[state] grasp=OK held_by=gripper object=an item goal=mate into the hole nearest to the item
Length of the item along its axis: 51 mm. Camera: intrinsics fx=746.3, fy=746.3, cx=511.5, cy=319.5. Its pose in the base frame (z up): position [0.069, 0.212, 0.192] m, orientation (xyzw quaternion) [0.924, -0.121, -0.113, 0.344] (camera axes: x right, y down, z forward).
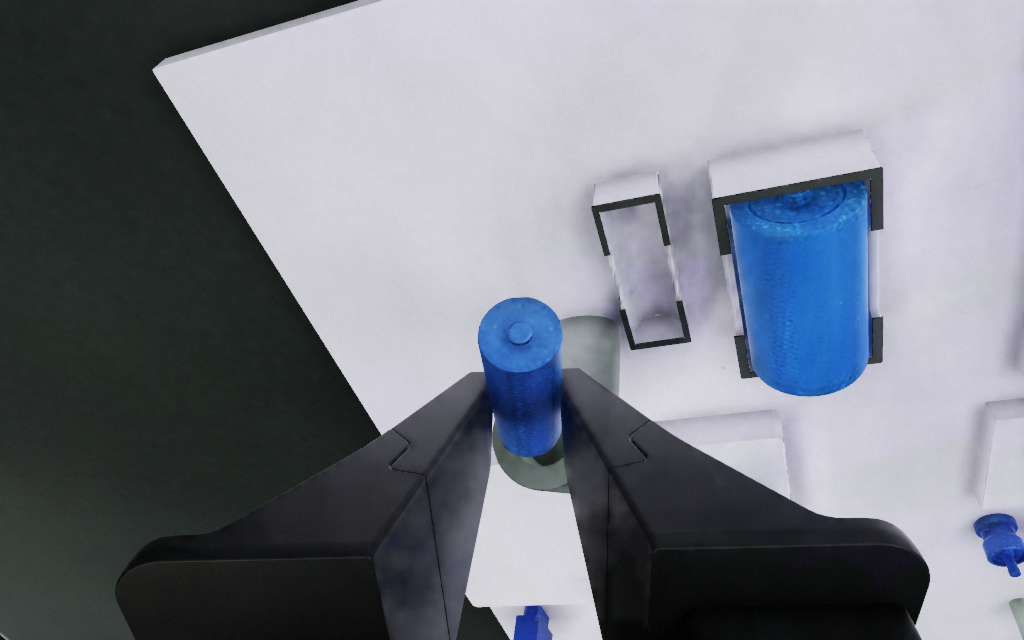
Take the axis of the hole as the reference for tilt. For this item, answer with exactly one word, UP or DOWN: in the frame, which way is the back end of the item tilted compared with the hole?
UP

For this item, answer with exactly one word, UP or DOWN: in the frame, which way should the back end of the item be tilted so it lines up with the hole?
DOWN

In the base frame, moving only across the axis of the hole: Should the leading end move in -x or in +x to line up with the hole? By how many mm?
2 mm -x

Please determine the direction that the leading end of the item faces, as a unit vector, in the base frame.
[-0.27, -0.89, -0.36]

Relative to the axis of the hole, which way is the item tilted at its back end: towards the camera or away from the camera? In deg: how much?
10° towards

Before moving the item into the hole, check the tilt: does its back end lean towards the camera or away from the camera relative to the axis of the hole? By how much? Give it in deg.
10° towards

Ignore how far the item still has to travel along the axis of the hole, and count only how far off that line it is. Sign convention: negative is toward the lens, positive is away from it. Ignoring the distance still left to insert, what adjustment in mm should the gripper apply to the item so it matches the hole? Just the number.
2

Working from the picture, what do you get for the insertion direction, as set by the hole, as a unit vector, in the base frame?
[0.00, -0.83, -0.56]

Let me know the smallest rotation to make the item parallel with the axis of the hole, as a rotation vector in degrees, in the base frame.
[11, -9, 13]

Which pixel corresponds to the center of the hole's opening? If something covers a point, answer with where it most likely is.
[542, 434]

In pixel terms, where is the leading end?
[529, 427]

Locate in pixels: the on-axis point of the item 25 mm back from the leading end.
[524, 387]

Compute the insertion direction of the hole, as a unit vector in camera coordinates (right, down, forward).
[0.32, 0.24, 0.92]

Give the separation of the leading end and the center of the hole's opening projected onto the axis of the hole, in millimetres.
19

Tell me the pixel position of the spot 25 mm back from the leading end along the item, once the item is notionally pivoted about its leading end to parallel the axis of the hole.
[491, 414]

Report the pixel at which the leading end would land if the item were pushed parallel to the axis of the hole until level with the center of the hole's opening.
[551, 435]
